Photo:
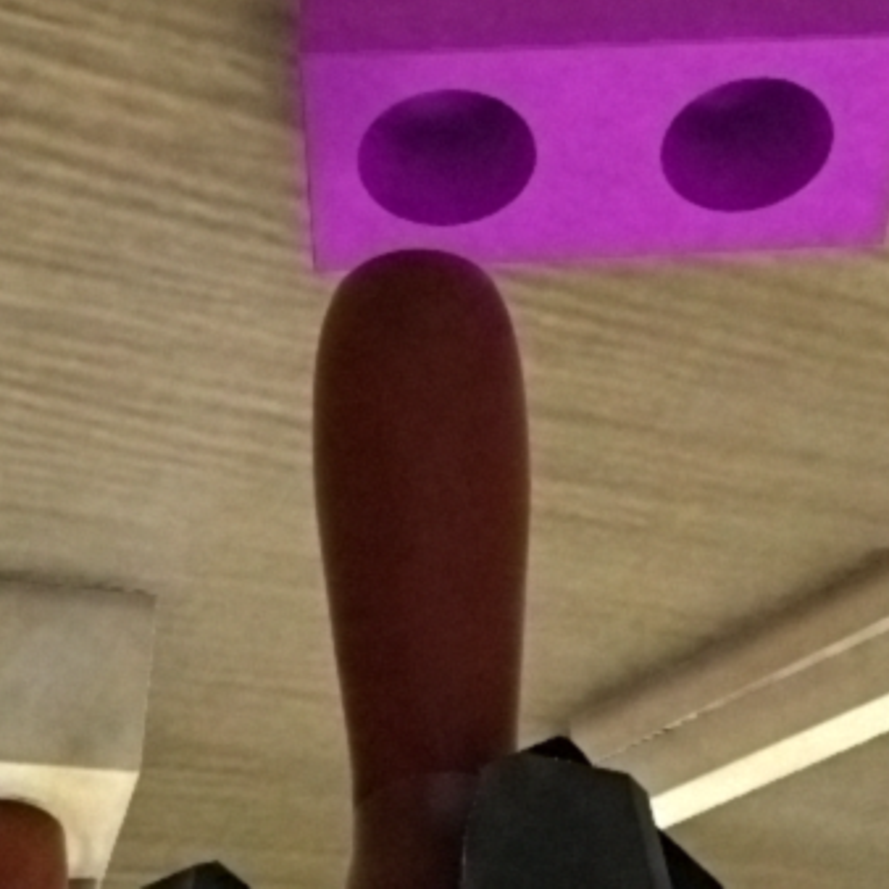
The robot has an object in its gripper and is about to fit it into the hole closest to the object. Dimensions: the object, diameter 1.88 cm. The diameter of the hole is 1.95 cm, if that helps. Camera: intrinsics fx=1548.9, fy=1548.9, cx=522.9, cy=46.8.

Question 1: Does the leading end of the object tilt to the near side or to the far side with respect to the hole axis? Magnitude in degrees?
Far side, 1°
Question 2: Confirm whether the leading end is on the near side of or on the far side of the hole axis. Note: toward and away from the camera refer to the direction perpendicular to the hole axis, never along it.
Near side
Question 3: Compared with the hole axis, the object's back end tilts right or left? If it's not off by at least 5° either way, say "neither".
neither
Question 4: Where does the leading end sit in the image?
(415, 308)
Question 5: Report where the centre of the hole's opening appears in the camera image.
(447, 159)
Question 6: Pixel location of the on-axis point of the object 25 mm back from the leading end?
(424, 528)
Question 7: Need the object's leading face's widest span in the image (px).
178 px
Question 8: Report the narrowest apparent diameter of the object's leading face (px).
126 px
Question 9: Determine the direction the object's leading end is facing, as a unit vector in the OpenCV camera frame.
[-0.09, -0.58, 0.81]
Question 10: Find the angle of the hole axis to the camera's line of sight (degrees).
41°
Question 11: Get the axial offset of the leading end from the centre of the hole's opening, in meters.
0.0245 m
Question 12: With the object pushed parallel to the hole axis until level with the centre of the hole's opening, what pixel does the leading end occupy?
(405, 142)
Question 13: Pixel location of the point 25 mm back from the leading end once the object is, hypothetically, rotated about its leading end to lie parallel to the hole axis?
(428, 530)
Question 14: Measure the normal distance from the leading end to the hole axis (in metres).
0.0052 m
